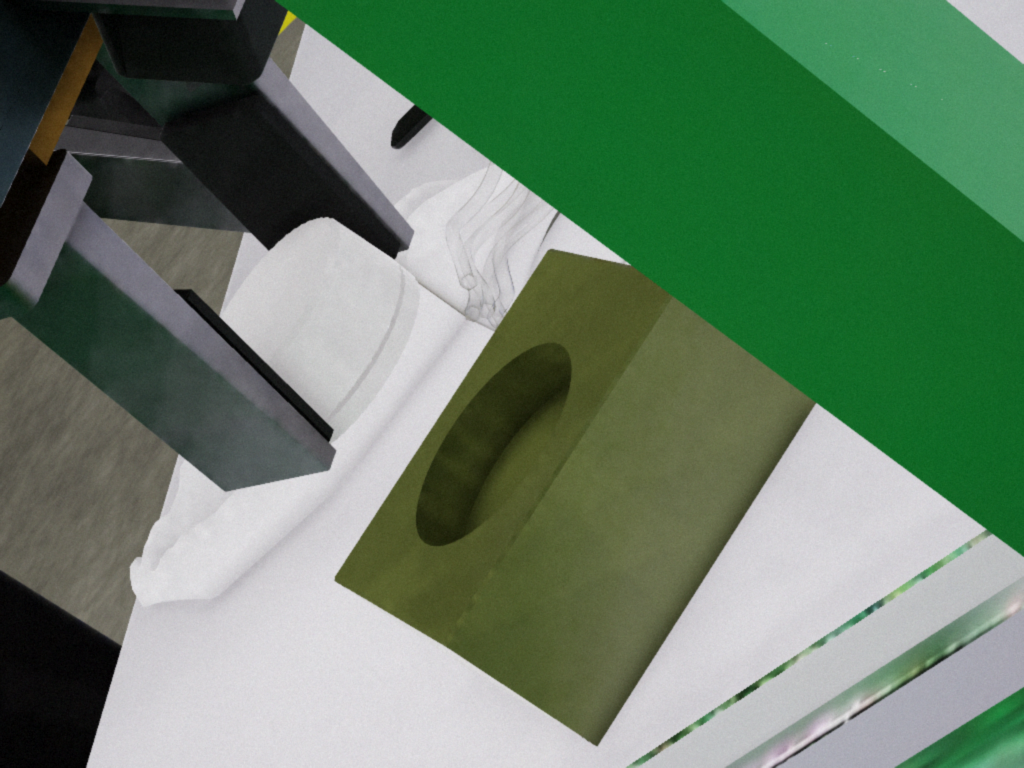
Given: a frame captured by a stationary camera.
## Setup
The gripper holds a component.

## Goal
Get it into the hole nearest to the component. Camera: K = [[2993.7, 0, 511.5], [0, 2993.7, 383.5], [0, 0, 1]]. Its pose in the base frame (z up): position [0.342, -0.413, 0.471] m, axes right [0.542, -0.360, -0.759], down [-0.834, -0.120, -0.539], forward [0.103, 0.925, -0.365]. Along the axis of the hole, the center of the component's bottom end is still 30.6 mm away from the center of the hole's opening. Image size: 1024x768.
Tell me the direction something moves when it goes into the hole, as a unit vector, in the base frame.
[0.00, 0.00, -1.00]
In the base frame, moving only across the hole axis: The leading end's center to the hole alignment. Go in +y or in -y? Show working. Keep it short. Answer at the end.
Move down in the image ≈ -3.2 mm, along [-1.00, 0.09, 0.00]
Move away from the camera ≈ 1.5 mm, along [0.09, 1.00, 0.00]
y: -3.2 × 0.09 + 1.5 × 1.0 = 1.2 mm
=> +y
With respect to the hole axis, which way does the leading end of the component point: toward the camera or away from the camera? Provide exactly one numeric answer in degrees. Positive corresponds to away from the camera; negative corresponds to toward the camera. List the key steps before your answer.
If it were straight, the component would be seen about 71° from end-on
It's seen about 70° from end-on
Its tail end leans 71 - 70 = 1° toward the camera, so its leading end points away from the camera
=> 1
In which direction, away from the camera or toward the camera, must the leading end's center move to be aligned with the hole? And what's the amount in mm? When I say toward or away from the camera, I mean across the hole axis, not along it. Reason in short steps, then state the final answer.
Leading end at [349, 365], hole at [492, 443]
Gap along the axis ≈ 30.6 mm
Pushed straight in, it lands at [484, 460]
Its miss has a component of 3.1 px toward the camera
Scale that way ≈ 2.11 px/mm
Offset = 3.1 / 2.11 = 1.5 mm
=> away, 1.5 mm
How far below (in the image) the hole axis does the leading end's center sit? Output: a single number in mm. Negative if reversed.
3.2
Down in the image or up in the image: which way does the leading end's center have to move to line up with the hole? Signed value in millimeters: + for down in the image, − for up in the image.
-3.2
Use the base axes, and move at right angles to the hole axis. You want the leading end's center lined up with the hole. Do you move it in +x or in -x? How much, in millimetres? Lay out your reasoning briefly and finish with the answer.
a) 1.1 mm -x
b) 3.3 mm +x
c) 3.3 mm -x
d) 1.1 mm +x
Move down in the image ≈ -3.2 mm, along [-1.00, 0.09, 0.00]
Move away from the camera ≈ 1.5 mm, along [0.09, 1.00, 0.00]
x: -3.2 × -1.0 + 1.5 × 0.09 = 3.3 mm
=> b
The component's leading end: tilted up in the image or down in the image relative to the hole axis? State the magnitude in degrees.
0 deg
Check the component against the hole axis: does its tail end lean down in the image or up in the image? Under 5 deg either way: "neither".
neither
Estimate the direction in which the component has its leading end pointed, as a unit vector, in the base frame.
[0.01, 0.03, -1.00]
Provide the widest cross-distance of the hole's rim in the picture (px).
240 px
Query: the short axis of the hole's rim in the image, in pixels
89 px
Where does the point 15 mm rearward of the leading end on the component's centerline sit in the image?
[280, 319]
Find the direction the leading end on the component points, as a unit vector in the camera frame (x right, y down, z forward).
[0.75, 0.53, 0.39]
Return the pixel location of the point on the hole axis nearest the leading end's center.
[357, 349]
